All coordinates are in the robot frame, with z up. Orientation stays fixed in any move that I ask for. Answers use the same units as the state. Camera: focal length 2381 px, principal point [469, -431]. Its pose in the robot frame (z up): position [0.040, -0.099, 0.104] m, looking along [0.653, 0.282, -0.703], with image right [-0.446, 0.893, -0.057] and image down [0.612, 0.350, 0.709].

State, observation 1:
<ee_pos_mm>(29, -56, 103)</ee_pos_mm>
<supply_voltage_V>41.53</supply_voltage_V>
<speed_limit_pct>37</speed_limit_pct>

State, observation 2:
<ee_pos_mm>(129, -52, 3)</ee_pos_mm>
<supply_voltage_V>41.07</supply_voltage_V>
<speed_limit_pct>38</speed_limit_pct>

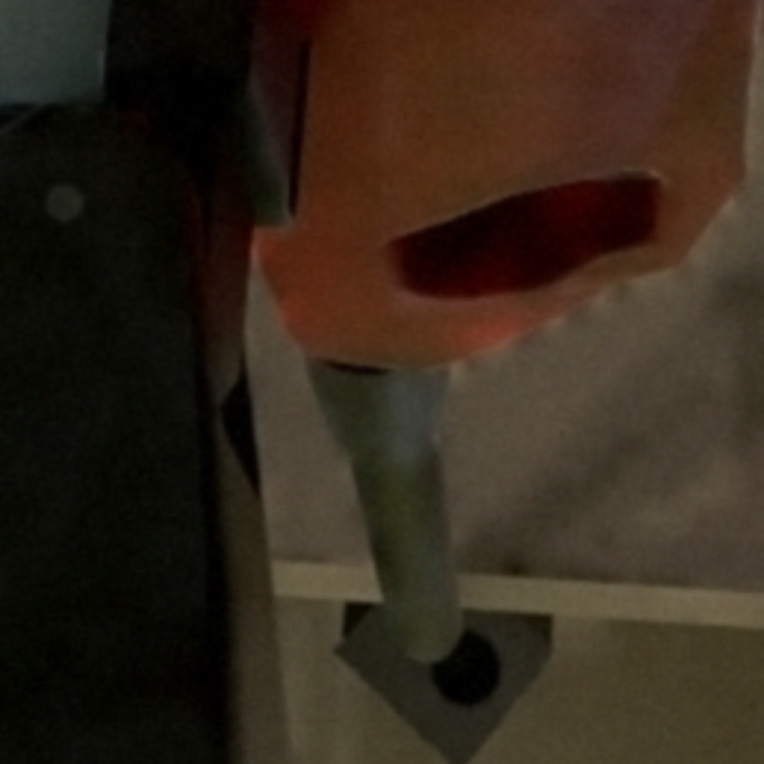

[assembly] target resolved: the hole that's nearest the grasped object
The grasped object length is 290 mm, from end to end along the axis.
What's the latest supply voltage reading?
41.07 V
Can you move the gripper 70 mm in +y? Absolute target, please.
(129, 18, 3)
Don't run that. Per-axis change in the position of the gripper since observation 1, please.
(100, 4, -100)
